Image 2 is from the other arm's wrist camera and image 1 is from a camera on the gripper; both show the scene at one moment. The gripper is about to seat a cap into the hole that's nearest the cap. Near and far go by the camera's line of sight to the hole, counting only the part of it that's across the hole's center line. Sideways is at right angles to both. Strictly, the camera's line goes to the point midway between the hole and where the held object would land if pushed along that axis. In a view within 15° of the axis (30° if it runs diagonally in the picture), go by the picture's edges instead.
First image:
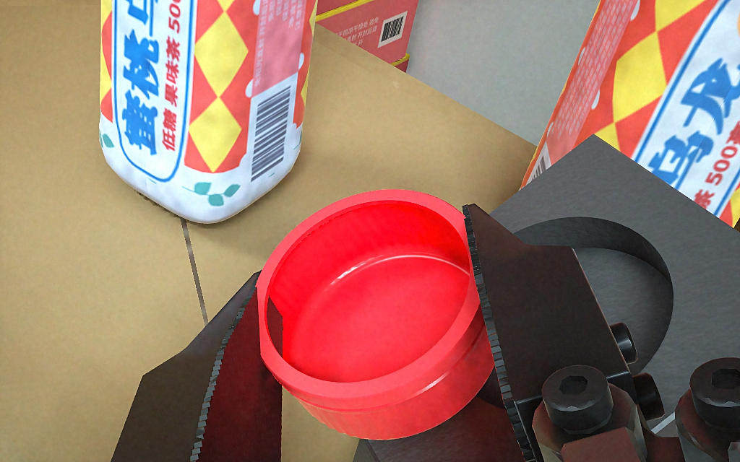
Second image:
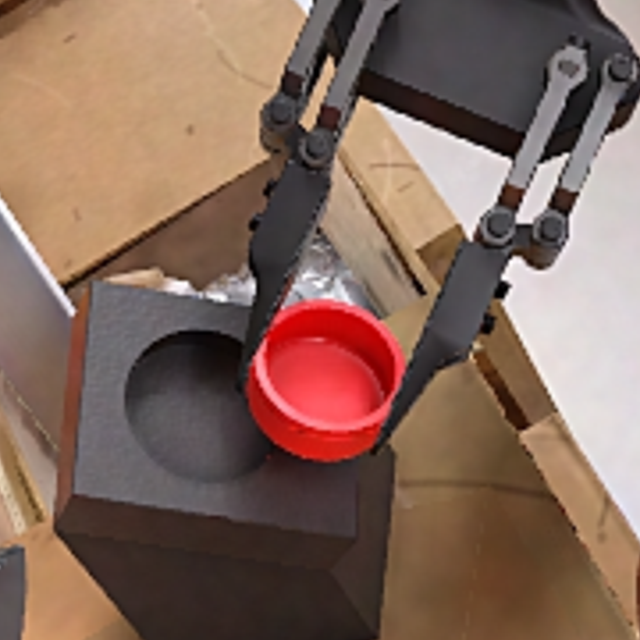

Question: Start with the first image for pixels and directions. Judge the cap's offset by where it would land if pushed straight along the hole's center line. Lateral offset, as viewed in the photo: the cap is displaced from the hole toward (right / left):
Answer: Left
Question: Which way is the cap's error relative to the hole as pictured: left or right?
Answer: Left
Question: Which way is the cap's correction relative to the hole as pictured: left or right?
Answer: Right
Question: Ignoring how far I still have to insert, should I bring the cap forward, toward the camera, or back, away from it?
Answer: I should bring it back.
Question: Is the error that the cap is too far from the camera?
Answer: No
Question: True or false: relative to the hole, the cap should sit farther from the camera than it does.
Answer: True
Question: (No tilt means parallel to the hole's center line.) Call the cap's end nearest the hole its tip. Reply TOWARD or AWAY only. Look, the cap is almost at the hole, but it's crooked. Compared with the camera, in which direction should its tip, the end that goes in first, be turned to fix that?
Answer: TOWARD
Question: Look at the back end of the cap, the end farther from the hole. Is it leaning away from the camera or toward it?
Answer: Toward it
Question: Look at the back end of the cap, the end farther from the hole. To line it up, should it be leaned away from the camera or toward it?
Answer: Away
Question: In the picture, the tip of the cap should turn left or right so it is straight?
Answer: right
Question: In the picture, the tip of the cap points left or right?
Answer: left
